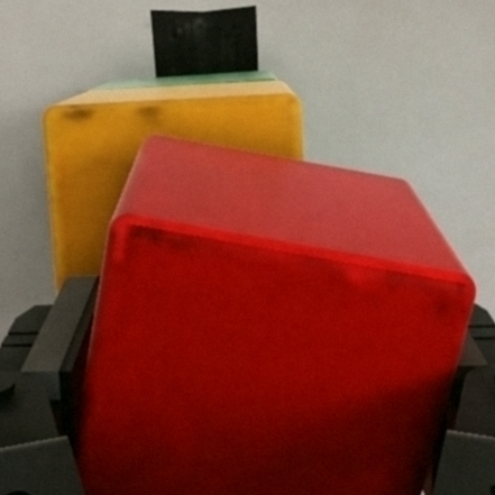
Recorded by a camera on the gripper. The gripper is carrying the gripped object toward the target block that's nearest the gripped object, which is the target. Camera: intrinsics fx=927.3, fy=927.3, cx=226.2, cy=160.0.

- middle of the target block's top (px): x=177, y=229
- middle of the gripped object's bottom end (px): x=253, y=281
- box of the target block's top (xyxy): [40, 94, 310, 358]
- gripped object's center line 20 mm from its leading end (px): x=256, y=329
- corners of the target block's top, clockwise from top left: x=40, y=108, x=299, y=94, x=310, y=346, x=60, y=358
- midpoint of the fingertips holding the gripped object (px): x=251, y=337
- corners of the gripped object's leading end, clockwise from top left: x=146, y=130, x=411, y=178, x=352, y=419, x=104, y=377
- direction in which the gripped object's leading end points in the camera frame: [0.01, -0.26, 0.97]
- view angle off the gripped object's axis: 22°
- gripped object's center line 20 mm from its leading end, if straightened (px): x=255, y=315
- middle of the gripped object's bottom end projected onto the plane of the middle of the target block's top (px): x=253, y=273
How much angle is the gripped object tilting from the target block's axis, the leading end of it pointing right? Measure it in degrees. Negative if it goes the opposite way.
0
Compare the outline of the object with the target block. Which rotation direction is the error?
Clockwise
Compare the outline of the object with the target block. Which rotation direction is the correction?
Counterclockwise
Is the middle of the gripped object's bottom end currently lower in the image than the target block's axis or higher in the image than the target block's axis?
lower
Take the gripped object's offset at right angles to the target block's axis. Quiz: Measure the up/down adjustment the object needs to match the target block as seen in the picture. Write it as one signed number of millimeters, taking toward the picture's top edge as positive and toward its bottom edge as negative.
+8.1 mm
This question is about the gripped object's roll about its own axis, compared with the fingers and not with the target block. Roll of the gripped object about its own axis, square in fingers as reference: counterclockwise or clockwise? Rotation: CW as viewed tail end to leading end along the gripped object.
clockwise
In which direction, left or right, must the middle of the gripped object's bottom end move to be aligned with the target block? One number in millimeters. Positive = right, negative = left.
-13.8
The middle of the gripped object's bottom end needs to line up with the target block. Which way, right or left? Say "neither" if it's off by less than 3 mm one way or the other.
left
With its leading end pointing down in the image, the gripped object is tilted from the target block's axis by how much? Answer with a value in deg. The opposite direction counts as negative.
-7
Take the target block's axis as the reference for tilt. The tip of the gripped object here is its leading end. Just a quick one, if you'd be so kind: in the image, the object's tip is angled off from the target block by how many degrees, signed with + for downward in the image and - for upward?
-7°
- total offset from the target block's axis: 16.0 mm
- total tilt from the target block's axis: 7°
